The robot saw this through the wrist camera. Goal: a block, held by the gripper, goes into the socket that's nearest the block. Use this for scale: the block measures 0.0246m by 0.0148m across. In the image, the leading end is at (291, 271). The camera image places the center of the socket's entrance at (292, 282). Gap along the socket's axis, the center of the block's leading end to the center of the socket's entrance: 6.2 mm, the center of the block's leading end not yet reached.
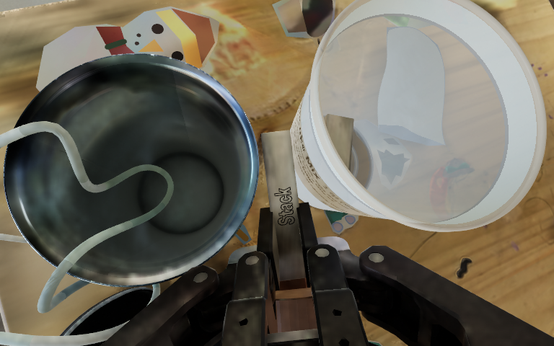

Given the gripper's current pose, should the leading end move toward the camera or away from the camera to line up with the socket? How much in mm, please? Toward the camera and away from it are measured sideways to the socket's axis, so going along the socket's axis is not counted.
Hard to tell from this view: somewhere between 8.0 mm toward and 3.0 mm away. I'd look again from closer, or from another side.
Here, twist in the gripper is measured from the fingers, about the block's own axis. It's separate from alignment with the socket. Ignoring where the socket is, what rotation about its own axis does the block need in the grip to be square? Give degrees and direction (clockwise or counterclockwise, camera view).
5° clockwise
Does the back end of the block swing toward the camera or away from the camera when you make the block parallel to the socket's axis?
Away
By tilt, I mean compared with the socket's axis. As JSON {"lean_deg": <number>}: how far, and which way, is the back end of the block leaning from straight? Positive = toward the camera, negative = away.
{"lean_deg": 11}
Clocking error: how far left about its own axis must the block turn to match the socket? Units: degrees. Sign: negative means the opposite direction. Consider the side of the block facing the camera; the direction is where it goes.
-3
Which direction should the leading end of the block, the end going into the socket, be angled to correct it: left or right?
left
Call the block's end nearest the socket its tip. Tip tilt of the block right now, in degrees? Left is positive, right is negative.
-2°
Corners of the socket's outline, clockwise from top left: (274, 279), (304, 276), (314, 287), (278, 290)
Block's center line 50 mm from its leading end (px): (280, 180)
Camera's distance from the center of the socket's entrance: 16.8 cm
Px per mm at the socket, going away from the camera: 0.4
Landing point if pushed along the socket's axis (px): (292, 282)
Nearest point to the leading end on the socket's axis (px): (291, 271)
